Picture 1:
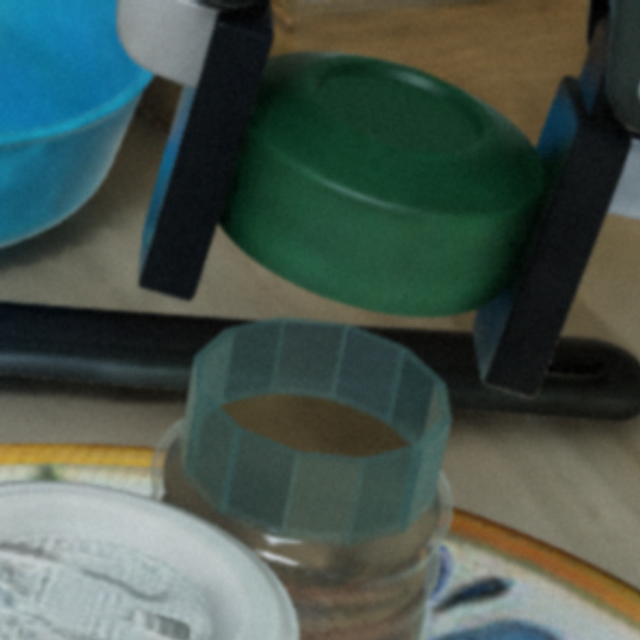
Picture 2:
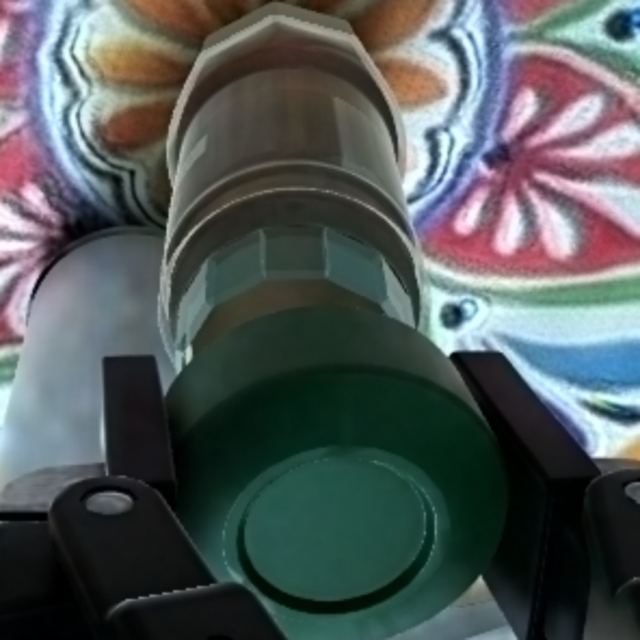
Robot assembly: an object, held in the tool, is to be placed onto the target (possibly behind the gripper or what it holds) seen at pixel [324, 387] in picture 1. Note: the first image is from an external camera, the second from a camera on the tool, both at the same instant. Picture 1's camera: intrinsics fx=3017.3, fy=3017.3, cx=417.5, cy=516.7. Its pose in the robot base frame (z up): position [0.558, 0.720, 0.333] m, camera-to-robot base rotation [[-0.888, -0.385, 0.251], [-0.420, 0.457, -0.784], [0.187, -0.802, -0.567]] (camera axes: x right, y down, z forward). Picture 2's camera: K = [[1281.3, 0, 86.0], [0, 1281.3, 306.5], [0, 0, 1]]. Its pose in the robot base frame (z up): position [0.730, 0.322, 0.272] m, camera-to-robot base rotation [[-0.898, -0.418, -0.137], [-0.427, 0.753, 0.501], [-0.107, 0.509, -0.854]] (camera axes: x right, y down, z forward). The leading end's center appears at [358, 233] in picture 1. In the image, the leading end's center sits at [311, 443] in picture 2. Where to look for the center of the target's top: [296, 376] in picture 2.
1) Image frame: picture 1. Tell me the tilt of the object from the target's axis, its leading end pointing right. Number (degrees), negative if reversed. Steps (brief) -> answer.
Leading end at [358, 233]
10 mm back along its center line: [380, 165]
If it were straight, that would be at [372, 165]
The difference has a component of 7.9 px right
At about 7.91 px/mm, that's 7.9 / 7.91 = 1.0 mm
Its tail end leans asin(1.0 / 10) = 6° that way, so its leading end points left
Answer: -6

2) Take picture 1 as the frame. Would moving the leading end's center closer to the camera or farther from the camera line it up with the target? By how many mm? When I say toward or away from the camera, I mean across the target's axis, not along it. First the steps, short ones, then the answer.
Picture 1: leading end at [358, 233], target at [324, 387]
Picture 2: leading end at [311, 443], target at [296, 376]
Let g be the gap along the axis, d the offset away from picture 1's camera, and s the offset to the right in picture 1
s ≈ 0.4 mm
In picture 1 it looks 20.3 mm out along the axis: 0.84 g + 0.54 d = 20.3
In picture 2 it looks 8.5 mm out along the axis: 0.55 g - 0.81 d + 0.18 s = 8.5
Solving: g = 21.5 mm, d = 4.2 mm
Answer: closer, 4.2 mm

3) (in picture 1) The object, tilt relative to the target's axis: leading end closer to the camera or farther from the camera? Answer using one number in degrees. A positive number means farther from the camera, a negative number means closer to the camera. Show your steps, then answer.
Leading end at [358, 233]
10 mm back along its center line: [380, 165]
If it were straight, that would be at [372, 165]
The difference has a component of 1.7 px farther from the camera
At about 3.76 px/mm, that's 1.7 / 3.76 = 0.5 mm
Its tail end leans asin(0.5 / 10) = 3° that way, so its leading end points closer to the camera
Answer: -3

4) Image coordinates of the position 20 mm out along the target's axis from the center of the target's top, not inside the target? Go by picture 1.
[350, 257]

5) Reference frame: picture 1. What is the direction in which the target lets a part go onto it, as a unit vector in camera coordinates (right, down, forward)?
[-0.19, 0.80, 0.57]

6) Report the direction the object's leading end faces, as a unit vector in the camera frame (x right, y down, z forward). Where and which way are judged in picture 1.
[-0.29, 0.80, 0.52]

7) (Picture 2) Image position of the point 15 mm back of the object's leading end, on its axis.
[331, 518]

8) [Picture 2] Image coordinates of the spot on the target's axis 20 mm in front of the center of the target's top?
[302, 463]

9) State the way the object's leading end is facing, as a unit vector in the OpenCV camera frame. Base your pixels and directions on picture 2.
[0.00, -0.48, 0.88]

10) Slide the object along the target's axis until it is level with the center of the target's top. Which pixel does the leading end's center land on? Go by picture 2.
[304, 352]

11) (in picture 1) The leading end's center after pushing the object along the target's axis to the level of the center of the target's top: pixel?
[330, 371]

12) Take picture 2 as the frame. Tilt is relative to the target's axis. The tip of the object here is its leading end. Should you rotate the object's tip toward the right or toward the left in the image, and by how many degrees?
Toward the right, 6°

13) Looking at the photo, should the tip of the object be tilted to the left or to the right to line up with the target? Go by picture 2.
To the right.
